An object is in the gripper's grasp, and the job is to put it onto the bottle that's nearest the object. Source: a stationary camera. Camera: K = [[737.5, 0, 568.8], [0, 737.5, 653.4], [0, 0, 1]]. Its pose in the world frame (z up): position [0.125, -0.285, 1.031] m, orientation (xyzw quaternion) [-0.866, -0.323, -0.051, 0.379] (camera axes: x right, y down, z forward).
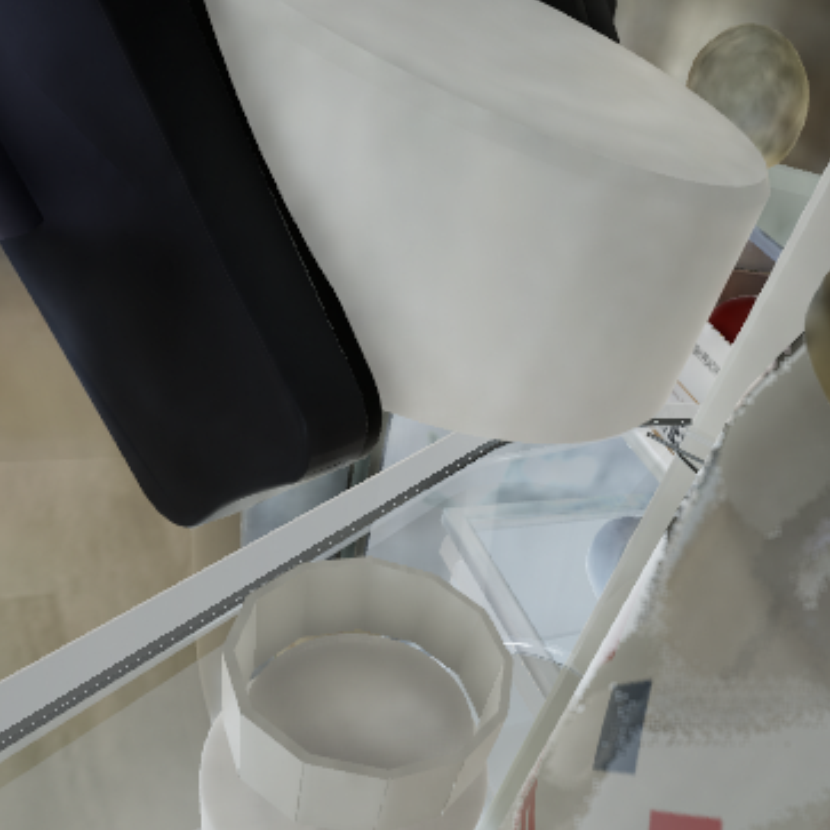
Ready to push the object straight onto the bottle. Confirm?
No. Shift the object 1.9 mm to the right and 1.8 mm toward the viewer. Then guide it straight on.
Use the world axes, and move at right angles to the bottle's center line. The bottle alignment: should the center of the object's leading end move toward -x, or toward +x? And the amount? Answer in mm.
+x, 2.6 mm
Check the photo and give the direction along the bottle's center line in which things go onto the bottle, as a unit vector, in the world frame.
[0.00, 0.00, -1.00]
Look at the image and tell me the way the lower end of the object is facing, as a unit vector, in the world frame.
[-0.02, -0.02, -1.00]
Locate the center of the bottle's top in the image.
(379, 654)
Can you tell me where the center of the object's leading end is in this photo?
(444, 287)
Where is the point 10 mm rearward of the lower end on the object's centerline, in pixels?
(474, 165)
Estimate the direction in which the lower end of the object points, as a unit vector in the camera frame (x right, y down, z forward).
[-0.35, 0.62, 0.70]
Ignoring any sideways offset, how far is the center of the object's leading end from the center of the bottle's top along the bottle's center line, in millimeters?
49.2 mm
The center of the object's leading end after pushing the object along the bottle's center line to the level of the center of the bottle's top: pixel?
(367, 641)
